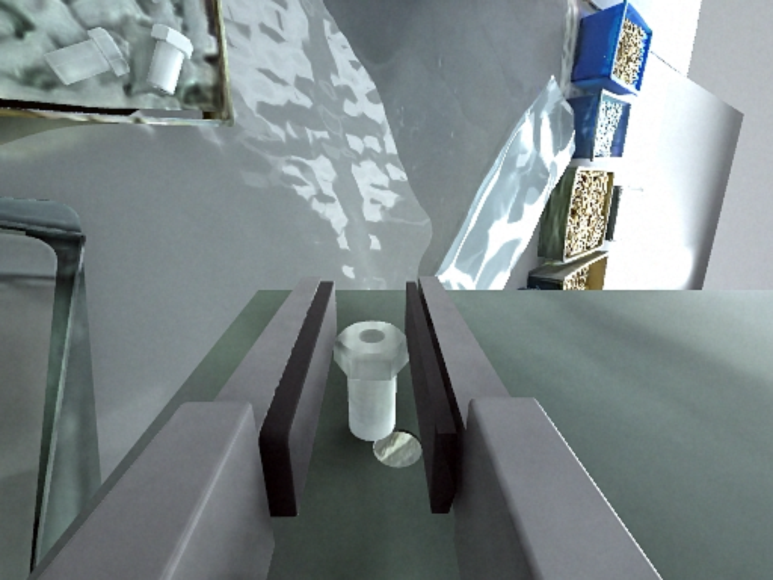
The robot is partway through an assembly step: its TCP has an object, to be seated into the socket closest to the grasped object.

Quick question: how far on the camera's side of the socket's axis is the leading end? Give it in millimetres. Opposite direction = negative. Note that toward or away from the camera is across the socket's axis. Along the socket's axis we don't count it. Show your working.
Leading end at (372, 425), socket at (397, 447)
Gap along the axis ≈ 1.9 mm
Pushed straight in, it lands at (372, 431)
Its miss has a component of 16.0 px farther from the camera
Scale that way ≈ 3.24 px/mm
Offset = 16.0 / 3.24 = 4.9 mm
=> -4.9
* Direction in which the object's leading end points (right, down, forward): [-0.01, 0.92, 0.40]
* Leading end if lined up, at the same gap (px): (397, 441)
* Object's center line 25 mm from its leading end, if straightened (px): (370, 335)
